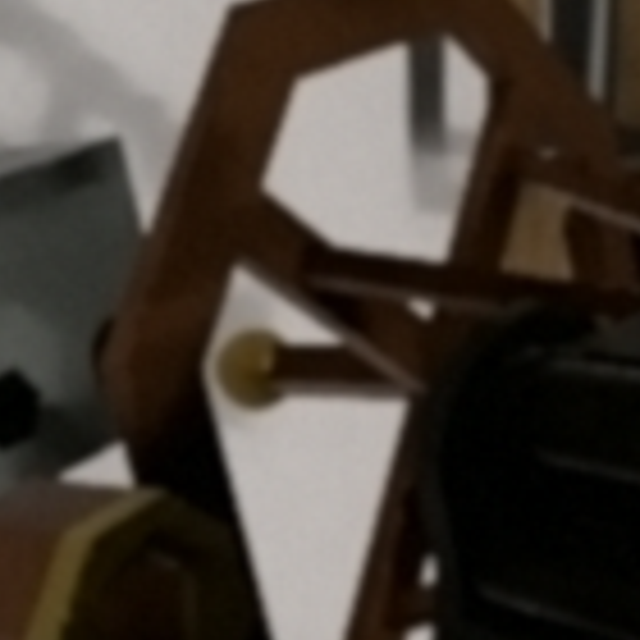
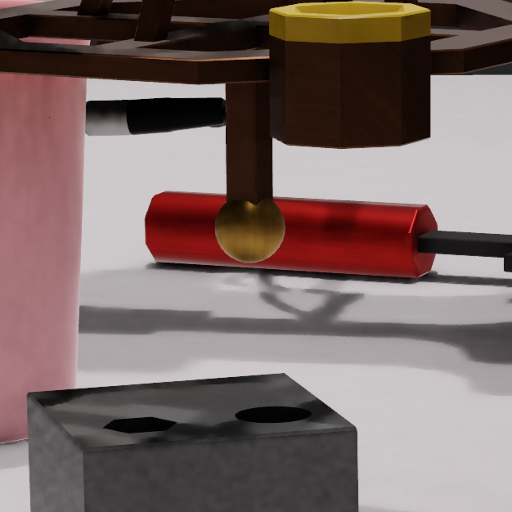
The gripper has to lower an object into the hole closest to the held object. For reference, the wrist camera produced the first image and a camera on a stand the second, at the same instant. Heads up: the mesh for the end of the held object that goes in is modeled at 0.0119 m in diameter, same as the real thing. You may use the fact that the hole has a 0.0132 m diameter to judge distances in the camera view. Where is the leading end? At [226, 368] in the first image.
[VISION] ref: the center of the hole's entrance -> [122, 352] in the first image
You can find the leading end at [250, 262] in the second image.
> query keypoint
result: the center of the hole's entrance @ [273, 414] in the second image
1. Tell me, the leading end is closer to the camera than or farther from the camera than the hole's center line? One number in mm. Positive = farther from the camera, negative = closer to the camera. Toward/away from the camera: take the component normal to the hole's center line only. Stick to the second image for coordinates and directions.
-1.1

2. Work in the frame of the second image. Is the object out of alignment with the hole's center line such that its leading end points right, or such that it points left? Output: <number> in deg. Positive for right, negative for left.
-1

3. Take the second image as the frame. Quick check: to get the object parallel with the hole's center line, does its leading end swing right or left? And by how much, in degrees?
Right, 1°

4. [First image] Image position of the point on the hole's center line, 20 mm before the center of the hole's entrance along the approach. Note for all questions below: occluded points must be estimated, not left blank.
[209, 357]

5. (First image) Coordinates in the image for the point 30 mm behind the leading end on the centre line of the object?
[389, 372]

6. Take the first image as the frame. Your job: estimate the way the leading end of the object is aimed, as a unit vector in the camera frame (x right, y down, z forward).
[-0.76, 0.03, 0.65]

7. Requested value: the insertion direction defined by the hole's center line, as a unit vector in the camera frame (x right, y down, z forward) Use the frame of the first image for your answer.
[-0.75, 0.01, 0.66]

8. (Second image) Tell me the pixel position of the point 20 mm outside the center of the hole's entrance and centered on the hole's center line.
[270, 300]

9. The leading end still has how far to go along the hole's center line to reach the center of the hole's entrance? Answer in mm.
26.9 mm

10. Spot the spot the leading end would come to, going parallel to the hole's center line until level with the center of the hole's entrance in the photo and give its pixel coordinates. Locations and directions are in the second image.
[253, 416]

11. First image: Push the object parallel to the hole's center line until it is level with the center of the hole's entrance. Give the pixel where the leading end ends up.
[107, 362]
